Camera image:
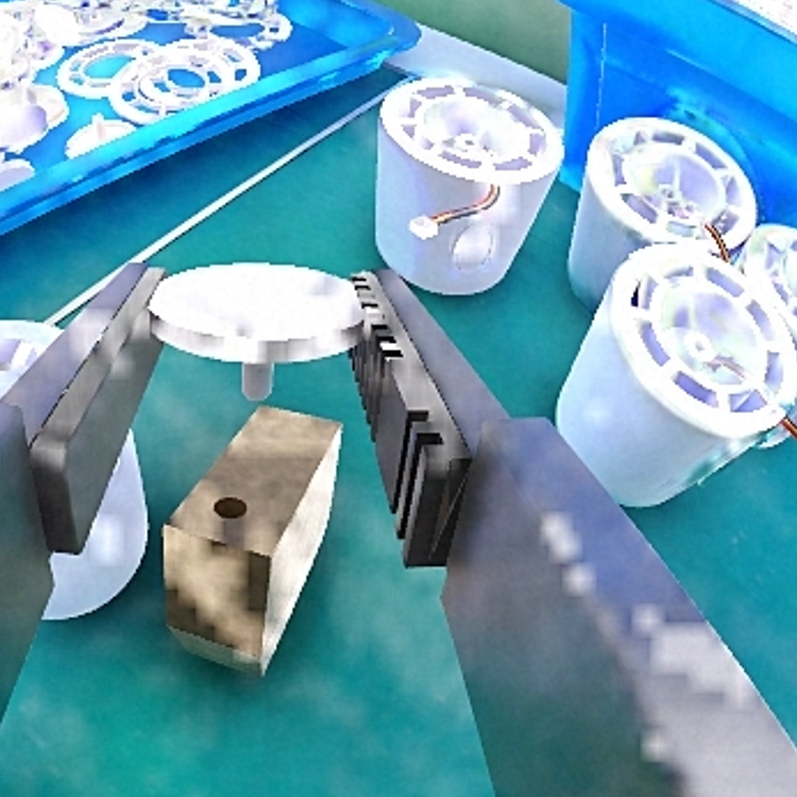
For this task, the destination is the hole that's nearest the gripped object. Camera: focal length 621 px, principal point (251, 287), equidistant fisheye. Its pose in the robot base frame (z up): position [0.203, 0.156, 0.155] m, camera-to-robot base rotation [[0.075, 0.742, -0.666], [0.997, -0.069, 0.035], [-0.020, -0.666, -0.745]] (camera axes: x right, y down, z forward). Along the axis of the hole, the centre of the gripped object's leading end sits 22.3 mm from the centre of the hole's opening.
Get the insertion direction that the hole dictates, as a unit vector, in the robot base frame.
[0.49, -0.11, -0.86]
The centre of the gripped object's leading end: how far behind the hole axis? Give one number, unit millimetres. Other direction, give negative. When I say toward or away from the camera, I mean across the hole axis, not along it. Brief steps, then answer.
Leading end at (256, 396), hole at (230, 507)
Gap along the axis ≈ 22.3 mm
Pushed straight in, it lands at (248, 509)
Its miss has a component of 1.0 px toward the viewer
Scale that way ≈ 3.6 px/mm
Offset = 1.0 / 3.6 = 0.3 mm
Answer: -0.3
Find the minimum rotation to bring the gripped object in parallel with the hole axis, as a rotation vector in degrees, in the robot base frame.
[-1, 1, -1]
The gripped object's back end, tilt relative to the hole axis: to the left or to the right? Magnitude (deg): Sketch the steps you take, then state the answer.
Leading end at (256, 396)
10 mm back along its center line: (258, 335)
If it were straight, that would be at (260, 336)
The difference has a component of 2.0 px to the left
At about 6.83 px/mm, that's 2.0 / 6.83 = 0.3 mm
Its back end leans asin(0.3 / 10) = 2° that way, so its leading end points to the right
Answer: left, 2 degrees
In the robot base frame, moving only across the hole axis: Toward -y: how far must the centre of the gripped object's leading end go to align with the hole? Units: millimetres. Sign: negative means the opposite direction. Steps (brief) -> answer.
Move to the right ≈ -3.2 mm, along [0.12, 0.99, -0.06]
Move away from the viewer ≈ 0.3 mm, along [-0.86, 0.07, -0.50]
y: -3.2 × 0.99 + 0.3 × 0.07 = -3.1 mm
Answer: 3.1
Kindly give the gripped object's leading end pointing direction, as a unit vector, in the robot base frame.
[0.50, -0.08, -0.86]
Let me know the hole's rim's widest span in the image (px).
35 px
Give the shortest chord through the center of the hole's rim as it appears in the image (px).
21 px
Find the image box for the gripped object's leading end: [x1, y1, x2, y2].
[241, 389, 271, 403]
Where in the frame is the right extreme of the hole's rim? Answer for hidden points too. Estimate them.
(247, 508)
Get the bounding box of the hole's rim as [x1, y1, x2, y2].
[213, 497, 247, 518]
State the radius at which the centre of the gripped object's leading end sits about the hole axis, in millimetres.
3.2 mm
